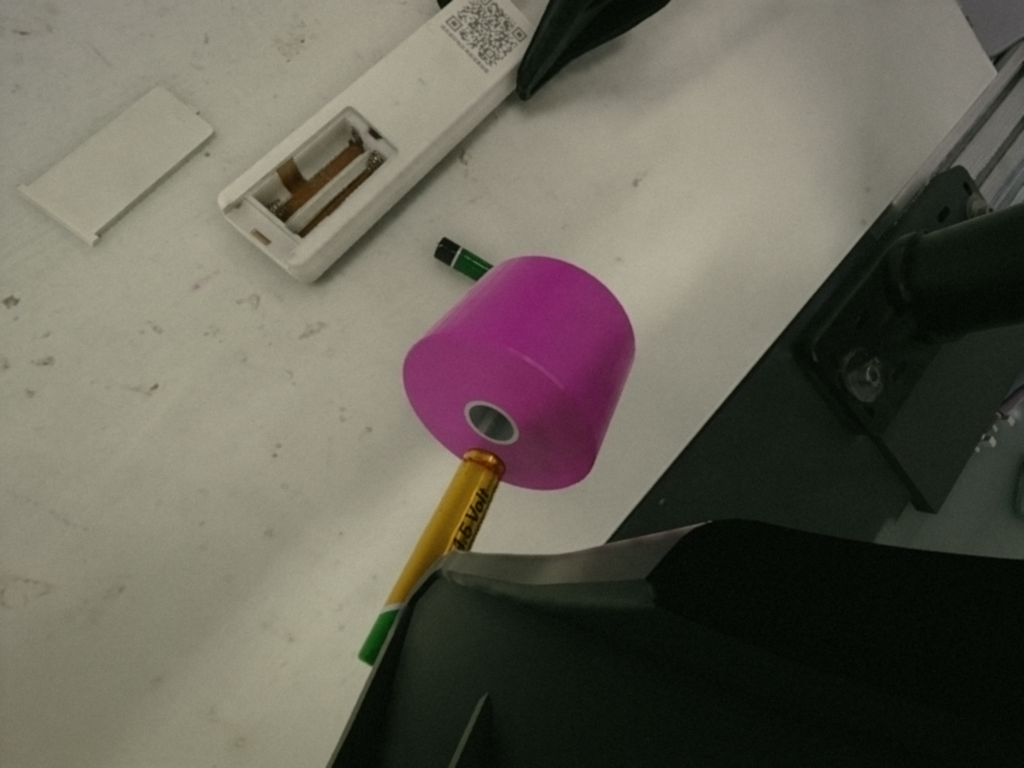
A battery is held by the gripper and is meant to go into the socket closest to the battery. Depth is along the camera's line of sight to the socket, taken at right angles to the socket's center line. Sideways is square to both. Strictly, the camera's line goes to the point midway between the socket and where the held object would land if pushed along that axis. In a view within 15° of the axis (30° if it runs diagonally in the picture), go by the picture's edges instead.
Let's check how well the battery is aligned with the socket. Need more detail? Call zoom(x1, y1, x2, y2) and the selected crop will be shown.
zoom(360, 370, 590, 600)
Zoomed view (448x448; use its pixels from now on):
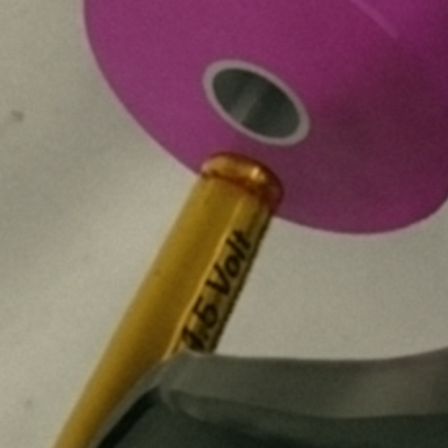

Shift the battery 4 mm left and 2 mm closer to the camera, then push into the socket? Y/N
No. Swing the battery's tail end 5° left, pivoting on its leading end. Then make that move, and push it straight in.

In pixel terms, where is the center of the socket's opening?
[255, 104]

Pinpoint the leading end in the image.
[246, 176]

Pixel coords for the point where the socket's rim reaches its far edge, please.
[241, 126]

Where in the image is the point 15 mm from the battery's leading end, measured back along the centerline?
[191, 289]

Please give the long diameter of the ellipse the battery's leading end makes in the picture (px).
86

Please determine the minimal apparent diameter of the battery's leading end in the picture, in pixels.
41

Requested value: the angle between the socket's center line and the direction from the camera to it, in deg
57

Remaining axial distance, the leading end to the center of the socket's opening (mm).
8 mm

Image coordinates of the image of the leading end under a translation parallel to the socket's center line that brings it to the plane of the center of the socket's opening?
[277, 126]

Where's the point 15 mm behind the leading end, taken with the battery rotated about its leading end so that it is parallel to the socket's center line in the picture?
[180, 284]

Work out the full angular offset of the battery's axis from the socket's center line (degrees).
5
